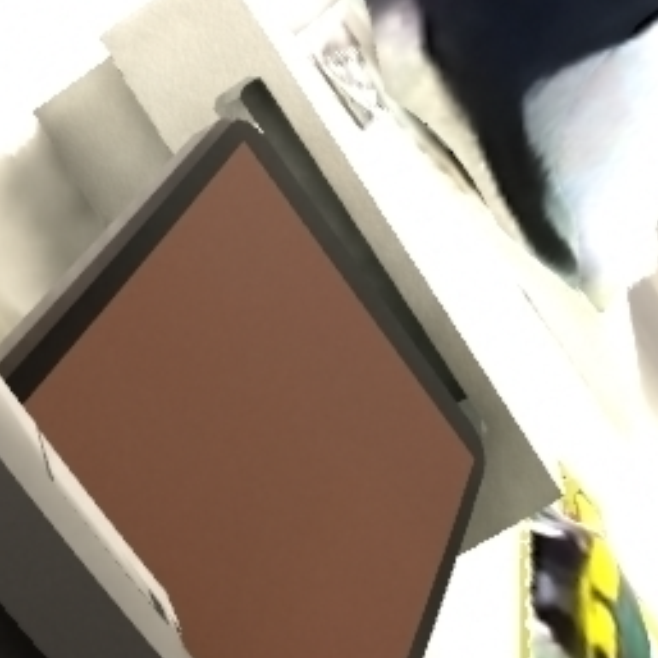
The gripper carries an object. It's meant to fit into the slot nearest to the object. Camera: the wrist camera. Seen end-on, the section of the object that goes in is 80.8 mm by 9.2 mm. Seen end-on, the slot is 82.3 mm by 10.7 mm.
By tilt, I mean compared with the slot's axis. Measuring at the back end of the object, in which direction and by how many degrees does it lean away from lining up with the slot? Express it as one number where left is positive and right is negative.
+12°
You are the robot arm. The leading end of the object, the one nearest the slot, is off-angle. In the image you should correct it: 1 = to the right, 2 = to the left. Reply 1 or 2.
2
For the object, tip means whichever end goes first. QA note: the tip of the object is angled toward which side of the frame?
Right
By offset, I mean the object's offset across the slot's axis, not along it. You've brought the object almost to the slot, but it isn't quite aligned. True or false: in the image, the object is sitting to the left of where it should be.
False
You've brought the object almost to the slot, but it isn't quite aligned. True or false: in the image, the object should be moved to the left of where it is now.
True
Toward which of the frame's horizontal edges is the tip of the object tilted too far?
Toward the top edge
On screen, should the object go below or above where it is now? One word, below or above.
above
